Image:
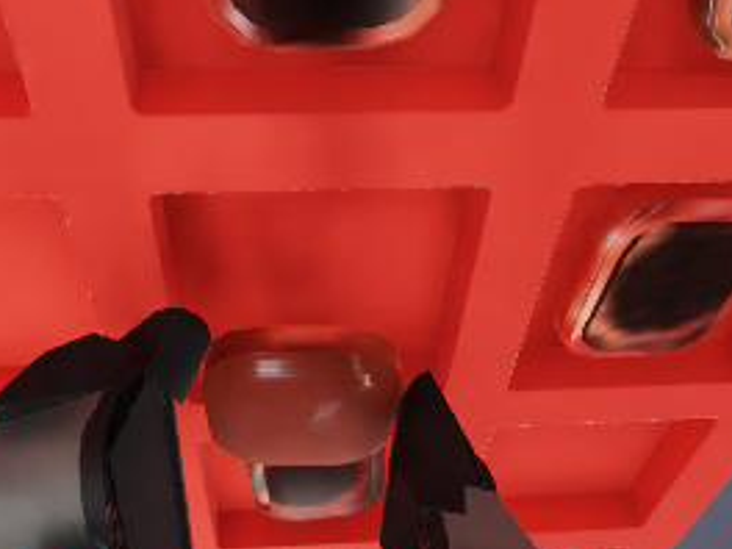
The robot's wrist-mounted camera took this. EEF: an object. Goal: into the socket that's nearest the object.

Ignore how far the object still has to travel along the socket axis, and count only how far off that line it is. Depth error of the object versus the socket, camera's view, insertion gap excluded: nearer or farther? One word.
farther
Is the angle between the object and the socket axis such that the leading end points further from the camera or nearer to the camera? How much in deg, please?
8° nearer
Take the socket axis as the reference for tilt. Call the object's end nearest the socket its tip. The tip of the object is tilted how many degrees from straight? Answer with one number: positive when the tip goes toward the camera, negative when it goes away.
+8°
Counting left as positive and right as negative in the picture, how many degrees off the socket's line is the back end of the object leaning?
5°
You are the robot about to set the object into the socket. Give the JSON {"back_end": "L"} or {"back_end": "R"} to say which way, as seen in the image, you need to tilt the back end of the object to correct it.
{"back_end": "R"}
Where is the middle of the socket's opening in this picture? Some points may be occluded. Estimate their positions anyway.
(320, 311)
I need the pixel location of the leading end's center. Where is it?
(300, 378)
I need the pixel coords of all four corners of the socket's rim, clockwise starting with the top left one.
(148, 195), (499, 180), (444, 394), (186, 409)
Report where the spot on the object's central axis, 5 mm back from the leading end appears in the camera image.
(300, 403)
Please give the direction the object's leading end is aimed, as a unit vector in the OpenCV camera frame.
[0.00, -0.86, 0.51]
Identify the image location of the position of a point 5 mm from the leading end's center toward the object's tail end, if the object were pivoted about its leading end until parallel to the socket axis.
(302, 401)
